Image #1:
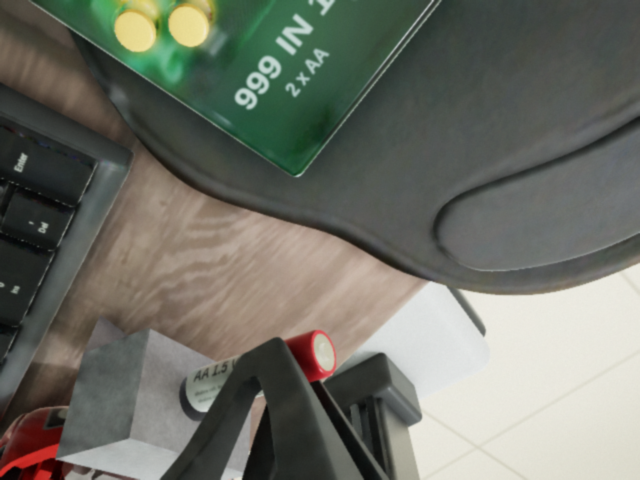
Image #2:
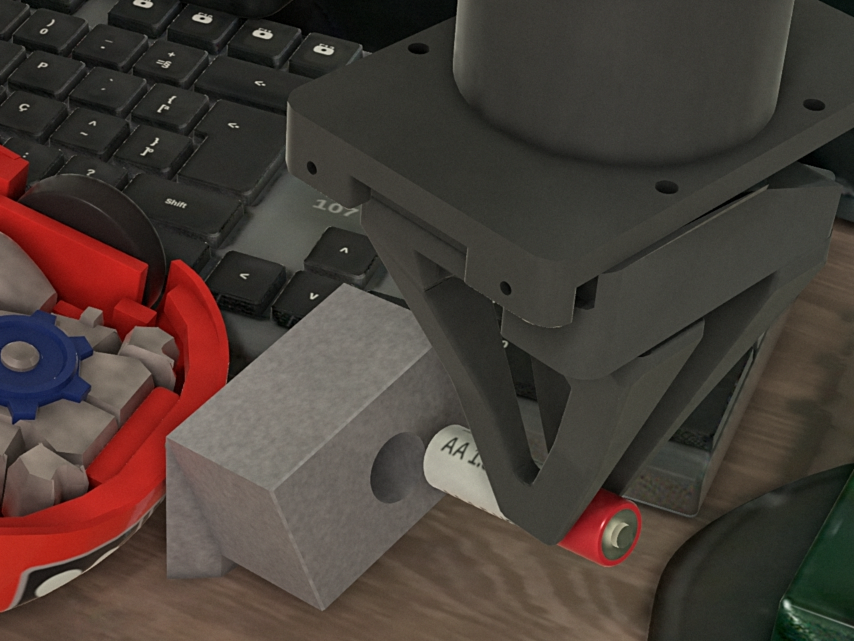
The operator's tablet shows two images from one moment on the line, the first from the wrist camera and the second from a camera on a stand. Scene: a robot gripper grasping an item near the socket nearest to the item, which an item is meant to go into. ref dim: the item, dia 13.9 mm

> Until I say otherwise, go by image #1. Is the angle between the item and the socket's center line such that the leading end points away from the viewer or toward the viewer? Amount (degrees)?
1° away

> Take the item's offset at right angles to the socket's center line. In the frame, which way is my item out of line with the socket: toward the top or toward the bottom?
top

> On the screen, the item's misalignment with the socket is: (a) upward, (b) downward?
(a) upward

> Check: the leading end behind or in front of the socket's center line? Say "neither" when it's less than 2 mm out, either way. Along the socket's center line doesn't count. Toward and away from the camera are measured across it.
In front

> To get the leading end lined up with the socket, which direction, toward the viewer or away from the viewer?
Away

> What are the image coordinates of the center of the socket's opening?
(196, 397)

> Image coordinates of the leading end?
(200, 390)

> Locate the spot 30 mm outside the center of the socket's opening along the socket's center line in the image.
(265, 376)

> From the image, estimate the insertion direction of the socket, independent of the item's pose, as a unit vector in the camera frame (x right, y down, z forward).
[-0.84, 0.35, 0.42]

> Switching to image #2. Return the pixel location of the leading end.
(445, 455)

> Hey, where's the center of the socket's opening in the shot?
(398, 467)

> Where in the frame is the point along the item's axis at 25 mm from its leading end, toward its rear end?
(531, 494)

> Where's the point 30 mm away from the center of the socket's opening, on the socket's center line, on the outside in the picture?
(499, 516)

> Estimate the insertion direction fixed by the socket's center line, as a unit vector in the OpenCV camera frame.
[-0.69, -0.29, 0.66]

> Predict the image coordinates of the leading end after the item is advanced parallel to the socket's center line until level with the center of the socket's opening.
(417, 442)

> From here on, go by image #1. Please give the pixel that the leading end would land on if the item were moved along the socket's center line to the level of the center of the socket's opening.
(181, 396)
